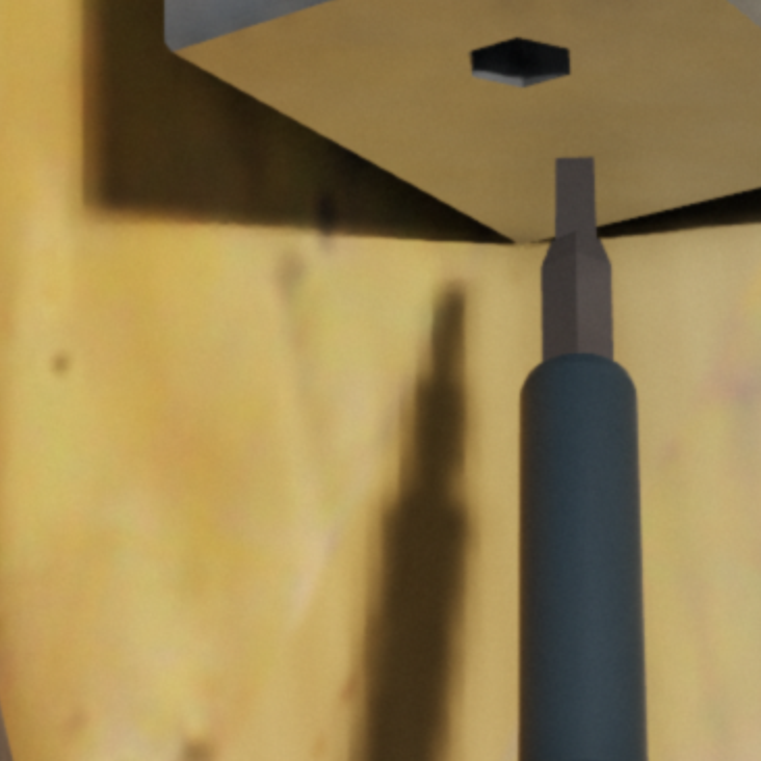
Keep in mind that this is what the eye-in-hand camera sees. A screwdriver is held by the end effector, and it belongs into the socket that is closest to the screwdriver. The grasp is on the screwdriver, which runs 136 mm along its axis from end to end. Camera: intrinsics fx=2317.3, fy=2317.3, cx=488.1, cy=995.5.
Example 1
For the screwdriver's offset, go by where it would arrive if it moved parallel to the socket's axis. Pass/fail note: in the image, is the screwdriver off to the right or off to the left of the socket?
Off to the right
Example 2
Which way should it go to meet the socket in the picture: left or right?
Left
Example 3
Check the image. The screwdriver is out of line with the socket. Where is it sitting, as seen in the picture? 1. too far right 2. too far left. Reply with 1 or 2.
1
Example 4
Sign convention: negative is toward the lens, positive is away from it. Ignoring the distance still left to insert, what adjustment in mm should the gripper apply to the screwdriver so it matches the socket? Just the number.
-2.7
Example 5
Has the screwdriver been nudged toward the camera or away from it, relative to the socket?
Away from it
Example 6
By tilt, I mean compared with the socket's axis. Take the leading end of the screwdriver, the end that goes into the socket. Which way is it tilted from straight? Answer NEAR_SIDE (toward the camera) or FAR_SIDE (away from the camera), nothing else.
FAR_SIDE
